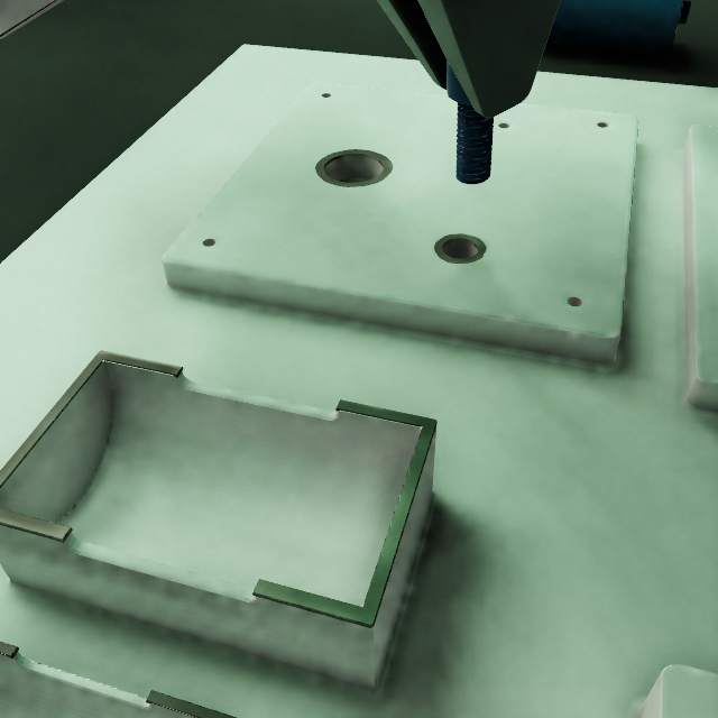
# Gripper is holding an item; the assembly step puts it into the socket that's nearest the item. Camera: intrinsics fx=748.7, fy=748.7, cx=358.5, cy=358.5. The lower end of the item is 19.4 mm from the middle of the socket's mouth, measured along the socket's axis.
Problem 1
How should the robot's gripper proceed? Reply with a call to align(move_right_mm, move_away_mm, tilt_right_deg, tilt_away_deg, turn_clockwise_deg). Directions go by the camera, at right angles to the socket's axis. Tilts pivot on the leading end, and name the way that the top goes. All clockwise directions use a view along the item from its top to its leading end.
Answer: align(-1.7, -1.1, 2, 3, 0)
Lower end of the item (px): (473,175)
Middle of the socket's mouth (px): (459,248)
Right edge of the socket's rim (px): (478,249)
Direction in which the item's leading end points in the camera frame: [0.07, 0.70, 0.71]
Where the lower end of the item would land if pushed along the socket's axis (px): (467,246)
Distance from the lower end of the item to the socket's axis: 2.0 mm
